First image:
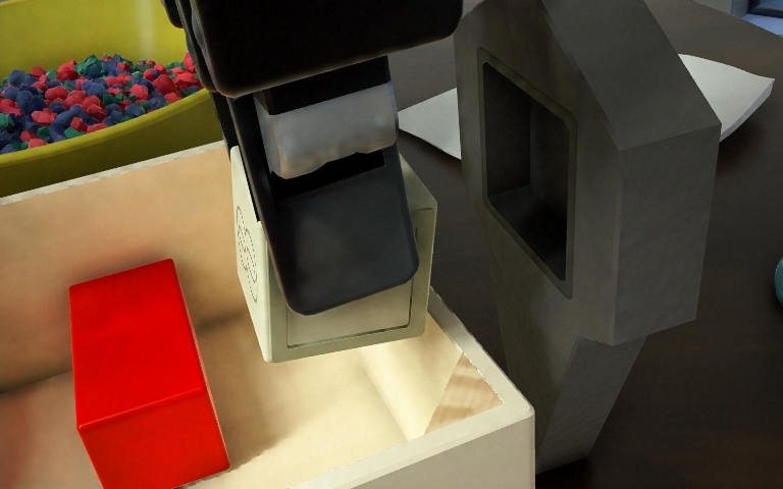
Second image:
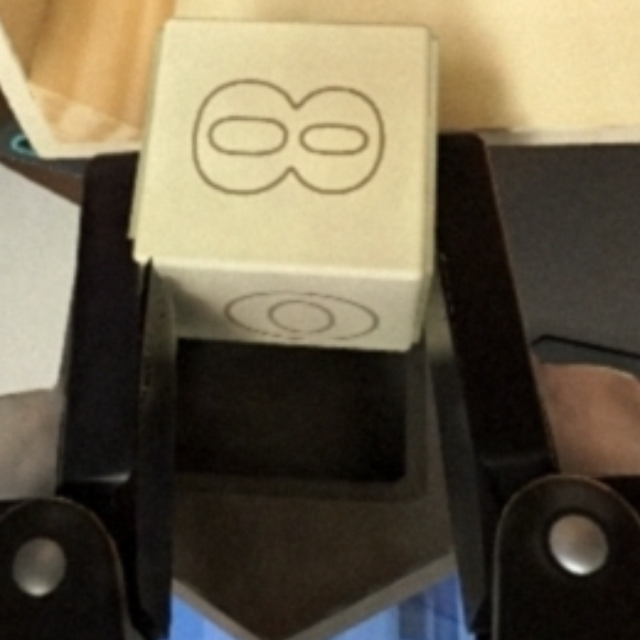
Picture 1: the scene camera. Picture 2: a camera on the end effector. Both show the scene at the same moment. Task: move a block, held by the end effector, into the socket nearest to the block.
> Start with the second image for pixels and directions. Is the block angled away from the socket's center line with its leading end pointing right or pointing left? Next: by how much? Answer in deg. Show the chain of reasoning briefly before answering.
Leading end at (298, 235)
20 mm back along its center line: (294, 173)
If it were straight, that would be at (295, 149)
The difference has a component of 2.7 px left
At about 9.08 px/mm, that's 2.7 / 9.08 = 0.3 mm
Its back end leans asin(0.3 / 20) = 1° that way, so its leading end points right
Answer: Right, 1 degree
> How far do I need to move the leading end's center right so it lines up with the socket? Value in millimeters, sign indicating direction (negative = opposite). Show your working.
Leading end at (298, 235), socket at (283, 364)
Gap along the axis ≈ 23.1 mm
Pushed straight in, it lands at (301, 312)
Its miss has a component of 20.1 px right
Scale that way ≈ 7.11 px/mm
Offset = 20.1 / 7.11 = 2.8 mm
Answer: -2.8
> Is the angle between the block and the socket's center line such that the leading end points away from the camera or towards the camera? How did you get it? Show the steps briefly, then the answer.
Leading end at (298, 235)
20 mm back along its center line: (294, 173)
If it were straight, that would be at (295, 149)
The difference has a component of 23.2 px towards the camera
At about 7.66 px/mm, that's 23.2 / 7.66 = 3.0 mm
Its back end leans asin(3.0 / 20) = 9° that way, so its leading end points away from the camera
Answer: Away
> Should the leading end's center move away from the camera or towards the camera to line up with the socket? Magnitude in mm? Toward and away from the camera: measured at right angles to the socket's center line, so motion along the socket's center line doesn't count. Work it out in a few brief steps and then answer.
The second image: leading end at (298, 235), socket at (283, 364)
The first image: leading end at (405, 230), socket at (522, 168)
Let g be the gap along the axis, d the offset away from the second image's camera, and s the offset to the right in the second image
s ≈ 2.8 mm
In the second image it looks 15.8 mm out along the axis: 0.38 g + 0.93 d - 0.02 s = 15.8
In the first image it looks 23.6 mm out along the axis: 0.92 g + 0.17 d + 0.34 s = 23.6
Solving: g = 23.2 mm, d = 7.6 mm
Answer: Towards, 7.6 mm
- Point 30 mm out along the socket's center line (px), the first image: (368, 209)
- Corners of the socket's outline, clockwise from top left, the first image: (481, 57), (569, 125), (566, 287), (487, 200)
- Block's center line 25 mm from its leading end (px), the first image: (272, 248)
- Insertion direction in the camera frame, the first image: [0.94, -0.26, 0.21]
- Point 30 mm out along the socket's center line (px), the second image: (276, 265)
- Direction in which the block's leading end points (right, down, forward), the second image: [0.10, 0.41, 0.91]
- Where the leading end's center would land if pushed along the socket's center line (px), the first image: (518, 199)
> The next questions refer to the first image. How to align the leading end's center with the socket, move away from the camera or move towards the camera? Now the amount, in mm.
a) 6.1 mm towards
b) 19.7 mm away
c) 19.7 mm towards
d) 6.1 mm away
a
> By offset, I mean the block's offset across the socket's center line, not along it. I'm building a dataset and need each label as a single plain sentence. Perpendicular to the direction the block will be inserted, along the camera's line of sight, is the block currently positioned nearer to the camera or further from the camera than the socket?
It is positioned further from the camera.
